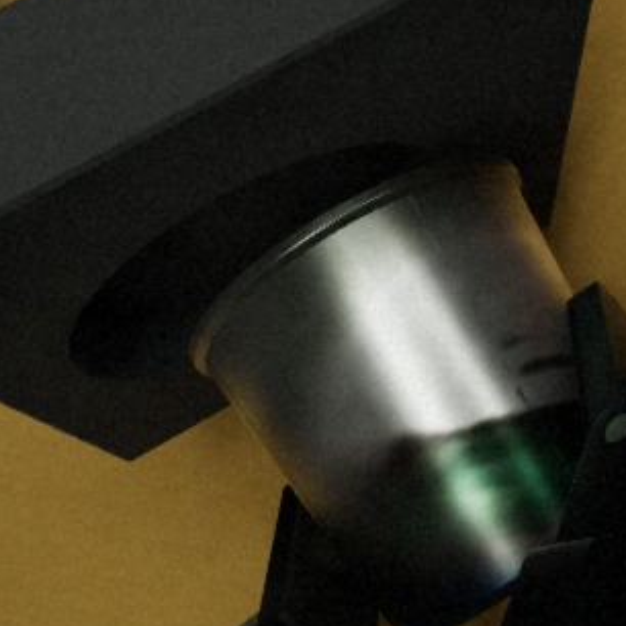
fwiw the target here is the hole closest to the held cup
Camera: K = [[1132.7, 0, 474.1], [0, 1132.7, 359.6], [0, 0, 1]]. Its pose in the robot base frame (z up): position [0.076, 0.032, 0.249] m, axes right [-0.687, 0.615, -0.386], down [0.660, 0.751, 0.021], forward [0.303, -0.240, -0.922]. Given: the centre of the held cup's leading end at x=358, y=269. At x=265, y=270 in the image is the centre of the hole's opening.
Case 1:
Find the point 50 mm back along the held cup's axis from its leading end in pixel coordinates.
x=501, y=504
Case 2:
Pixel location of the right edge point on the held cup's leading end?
x=516, y=177
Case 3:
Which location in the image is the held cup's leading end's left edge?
x=196, y=365
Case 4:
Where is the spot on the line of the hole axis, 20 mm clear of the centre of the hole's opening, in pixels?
x=322, y=369
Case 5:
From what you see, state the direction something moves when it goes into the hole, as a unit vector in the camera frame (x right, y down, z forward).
[-0.51, -0.84, 0.19]
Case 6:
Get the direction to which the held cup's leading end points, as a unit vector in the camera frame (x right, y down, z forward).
[-0.52, -0.83, 0.18]
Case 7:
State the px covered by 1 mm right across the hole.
5.9
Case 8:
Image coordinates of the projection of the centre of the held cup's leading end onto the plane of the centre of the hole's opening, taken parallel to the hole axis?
x=350, y=256
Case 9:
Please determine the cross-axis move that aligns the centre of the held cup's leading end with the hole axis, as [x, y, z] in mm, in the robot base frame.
[6.3, -0.9, 20.0]
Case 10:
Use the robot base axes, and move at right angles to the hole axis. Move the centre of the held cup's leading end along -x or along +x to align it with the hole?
+x
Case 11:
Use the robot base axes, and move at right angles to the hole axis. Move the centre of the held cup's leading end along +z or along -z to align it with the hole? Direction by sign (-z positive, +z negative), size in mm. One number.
-20.0
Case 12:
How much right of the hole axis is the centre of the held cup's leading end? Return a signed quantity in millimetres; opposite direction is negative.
14.2
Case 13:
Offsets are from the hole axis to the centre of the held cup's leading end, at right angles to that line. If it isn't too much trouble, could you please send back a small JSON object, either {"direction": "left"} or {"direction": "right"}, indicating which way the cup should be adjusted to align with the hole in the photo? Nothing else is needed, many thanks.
{"direction": "left"}
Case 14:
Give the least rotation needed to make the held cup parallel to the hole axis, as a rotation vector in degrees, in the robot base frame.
[1, 0, 0]
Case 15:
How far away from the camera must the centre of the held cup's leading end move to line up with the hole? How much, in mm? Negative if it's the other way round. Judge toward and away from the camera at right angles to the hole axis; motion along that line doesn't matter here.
-15.5
